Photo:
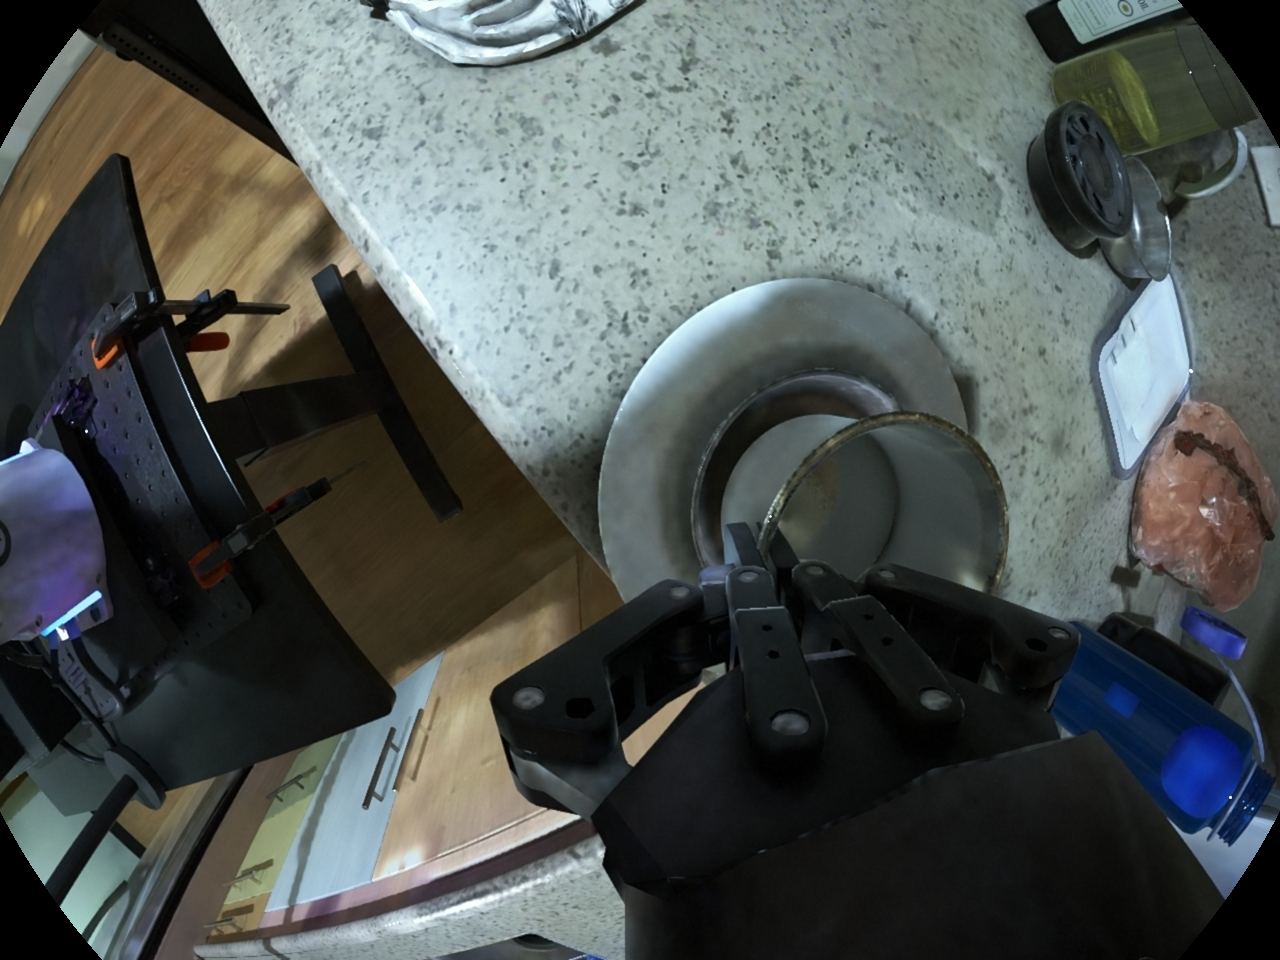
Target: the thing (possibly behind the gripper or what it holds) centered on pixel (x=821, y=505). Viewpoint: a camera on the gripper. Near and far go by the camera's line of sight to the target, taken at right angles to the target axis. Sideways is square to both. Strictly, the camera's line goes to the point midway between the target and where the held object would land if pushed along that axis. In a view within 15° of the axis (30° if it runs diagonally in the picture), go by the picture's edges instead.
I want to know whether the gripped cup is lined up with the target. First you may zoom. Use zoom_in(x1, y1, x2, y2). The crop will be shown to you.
zoom_in(520, 210, 1060, 750)
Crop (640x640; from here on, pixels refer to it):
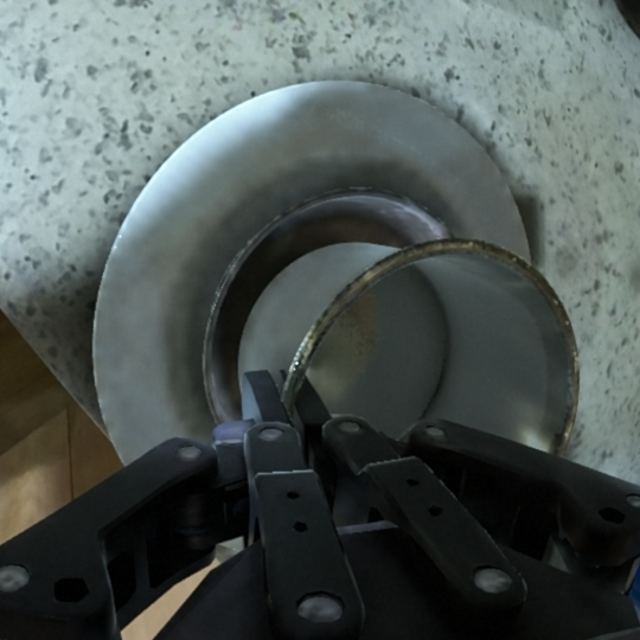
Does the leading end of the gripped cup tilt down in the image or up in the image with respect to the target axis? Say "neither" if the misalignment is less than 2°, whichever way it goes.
neither
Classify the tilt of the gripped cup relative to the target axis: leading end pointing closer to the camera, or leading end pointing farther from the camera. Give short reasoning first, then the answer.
If it were straight, the gripped cup would be seen about 33° from end-on
It's seen about 25° from end-on
Its rear end leans 33 - 25 = 8° closer to the camera, so its leading end points farther from the camera
Answer: Farther
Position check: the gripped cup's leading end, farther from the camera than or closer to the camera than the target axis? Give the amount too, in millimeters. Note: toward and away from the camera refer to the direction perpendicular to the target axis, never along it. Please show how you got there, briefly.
Leading end at (349, 359), target at (357, 349)
Gap along the axis ≈ 9.6 mm
Pushed straight in, it lands at (339, 352)
Its miss has a component of 14.3 px closer to the camera
Scale that way ≈ 2.01 px/mm
Offset = 14.3 / 2.01 = 7.1 mm
Answer: Closer, 7.1 mm
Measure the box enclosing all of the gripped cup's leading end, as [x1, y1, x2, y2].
[238, 244, 447, 465]
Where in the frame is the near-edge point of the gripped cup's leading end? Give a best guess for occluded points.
(256, 300)
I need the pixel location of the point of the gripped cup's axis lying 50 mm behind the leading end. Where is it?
(404, 394)
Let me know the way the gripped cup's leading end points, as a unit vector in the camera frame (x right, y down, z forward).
[-0.03, -0.16, 0.99]
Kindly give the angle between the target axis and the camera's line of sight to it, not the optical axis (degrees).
33°
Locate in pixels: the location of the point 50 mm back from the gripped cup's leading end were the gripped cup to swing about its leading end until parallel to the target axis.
(417, 405)
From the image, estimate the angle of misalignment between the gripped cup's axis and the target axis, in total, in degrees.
8°
